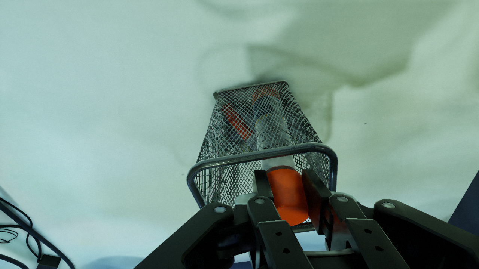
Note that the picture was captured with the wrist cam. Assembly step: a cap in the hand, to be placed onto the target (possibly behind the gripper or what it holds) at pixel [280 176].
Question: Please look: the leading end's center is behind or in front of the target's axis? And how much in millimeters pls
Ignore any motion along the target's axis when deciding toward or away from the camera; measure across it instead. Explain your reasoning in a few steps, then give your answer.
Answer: Leading end at x=281, y=181, target at x=280, y=176
Gap along the axis ≈ 10.1 mm
Pushed straight on, it lands at x=278, y=169
Its miss has a component of 7.3 px toward the viewer
Scale that way ≈ 0.93 px/mm
Offset = 7.3 / 0.93 = 7.8 mm
Final answer: 7.8 mm in front
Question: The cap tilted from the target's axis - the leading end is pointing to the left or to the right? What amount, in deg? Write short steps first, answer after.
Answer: Leading end at x=281, y=181
20 mm back along its center line: x=285, y=209
If it were straight, that would be at x=286, y=207
The difference has a component of 0.4 px to the left
At about 1.69 px/mm, that's 0.4 / 1.69 = 0.2 mm
Its back end leans asin(0.2 / 20) = 1° that way, so its leading end points to the right
Final answer: 1° right
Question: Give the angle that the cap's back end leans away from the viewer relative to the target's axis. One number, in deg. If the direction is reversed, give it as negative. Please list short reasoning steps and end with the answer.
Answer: If it were straight, the cap would be seen about 53° from end-on
It's seen about 56° from end-on
Its back end leans 56 - 53 = 3° away from the viewer, so its leading end points toward the viewer
Final answer: 3
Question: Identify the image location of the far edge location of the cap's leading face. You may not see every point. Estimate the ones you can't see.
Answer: x=283, y=192
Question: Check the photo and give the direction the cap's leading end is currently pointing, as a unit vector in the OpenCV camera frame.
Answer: [-0.04, -0.72, 0.70]
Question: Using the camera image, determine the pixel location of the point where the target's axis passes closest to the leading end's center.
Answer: x=282, y=188
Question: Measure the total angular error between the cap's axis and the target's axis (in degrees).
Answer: 4
